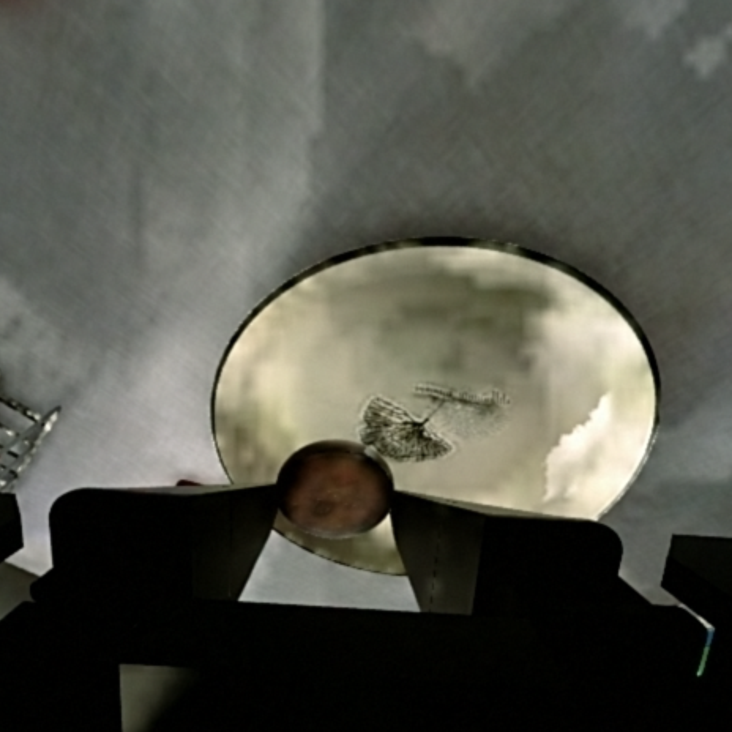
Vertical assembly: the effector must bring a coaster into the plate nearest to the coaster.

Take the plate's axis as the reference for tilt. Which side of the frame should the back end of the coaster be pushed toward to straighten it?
Left
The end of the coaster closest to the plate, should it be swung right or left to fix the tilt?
It should be swung right.
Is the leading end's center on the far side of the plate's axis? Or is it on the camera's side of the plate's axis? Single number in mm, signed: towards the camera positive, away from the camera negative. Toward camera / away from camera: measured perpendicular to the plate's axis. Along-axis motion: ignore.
-0.4
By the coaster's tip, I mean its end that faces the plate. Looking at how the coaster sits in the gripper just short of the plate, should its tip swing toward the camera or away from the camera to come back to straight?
Its tip should swing 7° toward the camera.
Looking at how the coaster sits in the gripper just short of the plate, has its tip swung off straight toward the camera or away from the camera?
Its tip has swung 7° away from the camera.
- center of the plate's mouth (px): (414, 462)
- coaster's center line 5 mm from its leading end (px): (334, 493)
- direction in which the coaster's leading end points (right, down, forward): [0.02, -0.46, 0.89]
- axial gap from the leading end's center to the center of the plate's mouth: 14.2 mm
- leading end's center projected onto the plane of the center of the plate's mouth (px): (338, 460)
